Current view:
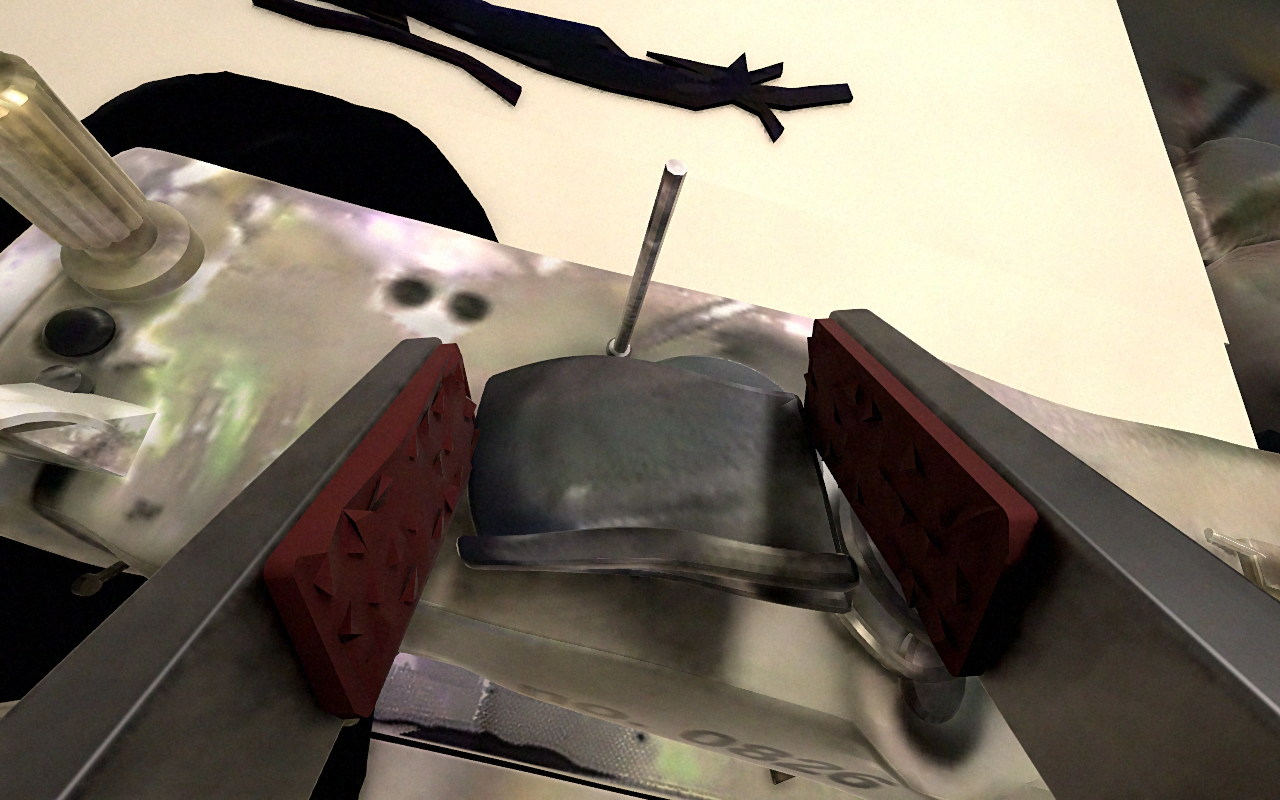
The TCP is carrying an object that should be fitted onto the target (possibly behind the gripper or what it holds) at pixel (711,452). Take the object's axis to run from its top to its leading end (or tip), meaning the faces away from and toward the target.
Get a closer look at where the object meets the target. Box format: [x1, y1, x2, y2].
[240, 0, 1030, 790]
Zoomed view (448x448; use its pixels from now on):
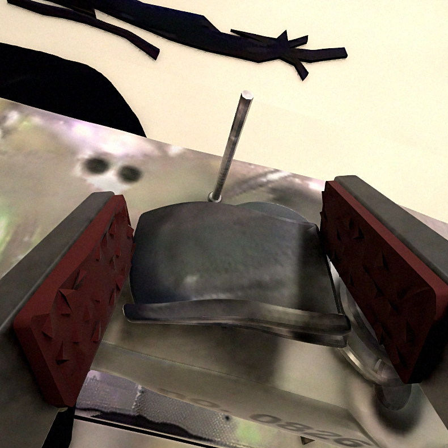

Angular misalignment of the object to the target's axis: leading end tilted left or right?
Right

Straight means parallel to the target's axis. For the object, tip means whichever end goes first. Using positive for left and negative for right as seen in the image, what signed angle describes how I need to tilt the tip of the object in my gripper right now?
11.6°

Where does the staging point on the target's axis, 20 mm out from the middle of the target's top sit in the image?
[291, 230]

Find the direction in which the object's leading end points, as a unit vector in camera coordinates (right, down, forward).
[0.03, 0.49, 0.87]

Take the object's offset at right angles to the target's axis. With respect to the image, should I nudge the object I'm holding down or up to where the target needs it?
up

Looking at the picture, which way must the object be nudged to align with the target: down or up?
Up

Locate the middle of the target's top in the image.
[267, 256]

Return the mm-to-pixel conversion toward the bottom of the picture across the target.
3.2

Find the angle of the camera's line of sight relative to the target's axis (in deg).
25.5 degrees

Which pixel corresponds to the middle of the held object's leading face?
[232, 263]

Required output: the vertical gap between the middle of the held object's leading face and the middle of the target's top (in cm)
1.4 cm

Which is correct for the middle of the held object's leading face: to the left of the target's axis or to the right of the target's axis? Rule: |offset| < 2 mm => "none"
Left

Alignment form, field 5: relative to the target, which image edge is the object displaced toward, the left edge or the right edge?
Left edge

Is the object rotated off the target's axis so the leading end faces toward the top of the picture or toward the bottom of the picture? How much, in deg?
Down, 4.7 degrees

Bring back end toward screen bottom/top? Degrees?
Toward screen bottom, 4.7°

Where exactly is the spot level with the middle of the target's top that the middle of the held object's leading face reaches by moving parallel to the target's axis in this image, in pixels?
[223, 278]

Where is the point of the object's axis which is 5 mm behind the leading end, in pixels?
[232, 255]
